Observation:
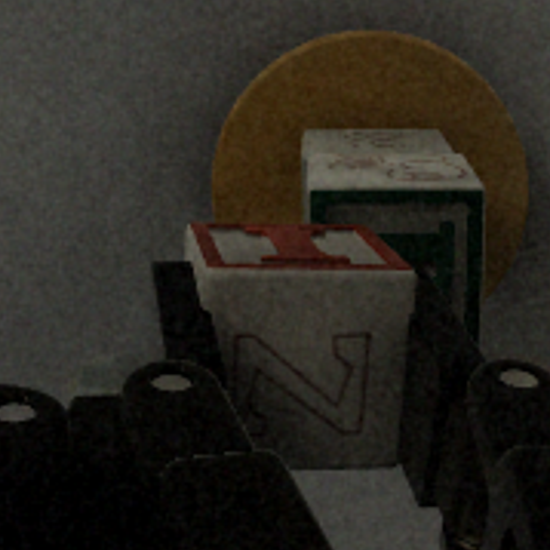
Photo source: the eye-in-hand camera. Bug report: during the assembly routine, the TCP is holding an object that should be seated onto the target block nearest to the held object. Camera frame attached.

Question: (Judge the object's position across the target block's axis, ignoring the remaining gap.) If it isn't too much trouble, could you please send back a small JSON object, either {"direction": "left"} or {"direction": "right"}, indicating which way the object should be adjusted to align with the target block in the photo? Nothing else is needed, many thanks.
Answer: {"direction": "right"}

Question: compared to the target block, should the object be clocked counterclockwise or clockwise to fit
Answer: counterclockwise

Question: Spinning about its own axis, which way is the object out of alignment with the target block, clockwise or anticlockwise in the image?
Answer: It's out clockwise.

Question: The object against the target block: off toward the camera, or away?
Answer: away

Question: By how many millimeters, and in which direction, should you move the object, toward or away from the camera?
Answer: 3.9 mm toward the camera

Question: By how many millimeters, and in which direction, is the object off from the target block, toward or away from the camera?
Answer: 3.9 mm away from the camera

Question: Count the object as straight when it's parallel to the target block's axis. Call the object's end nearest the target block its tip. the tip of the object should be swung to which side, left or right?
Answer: right

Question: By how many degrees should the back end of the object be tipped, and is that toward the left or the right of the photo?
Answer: 11°, toward the left.

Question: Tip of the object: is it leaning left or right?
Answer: Left.
